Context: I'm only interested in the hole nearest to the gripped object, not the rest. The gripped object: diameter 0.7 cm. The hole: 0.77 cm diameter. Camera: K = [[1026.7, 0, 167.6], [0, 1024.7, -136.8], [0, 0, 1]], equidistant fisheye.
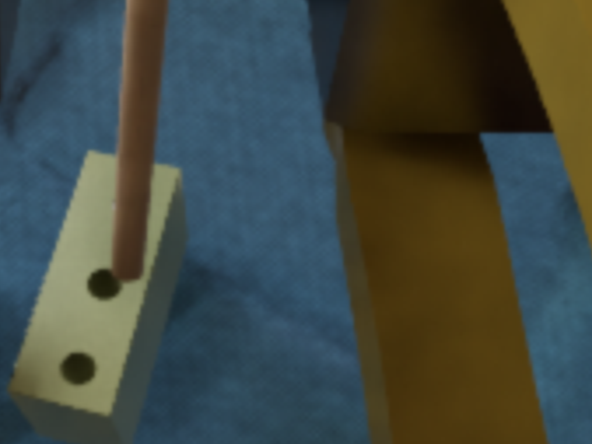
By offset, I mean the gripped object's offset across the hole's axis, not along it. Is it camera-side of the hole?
Yes.
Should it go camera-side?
No.
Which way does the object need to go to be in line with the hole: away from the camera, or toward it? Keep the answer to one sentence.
It needs to go away from the camera.
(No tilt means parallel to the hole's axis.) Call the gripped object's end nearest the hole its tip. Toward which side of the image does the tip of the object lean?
Left
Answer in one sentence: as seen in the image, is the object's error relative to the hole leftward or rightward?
Its error is rightward.
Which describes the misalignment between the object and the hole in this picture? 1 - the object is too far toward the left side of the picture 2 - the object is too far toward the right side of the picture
2
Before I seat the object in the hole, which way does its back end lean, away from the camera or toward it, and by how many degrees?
Away from the camera, by 10 degrees.
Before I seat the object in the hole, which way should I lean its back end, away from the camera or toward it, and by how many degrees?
Toward the camera, by 10 degrees.
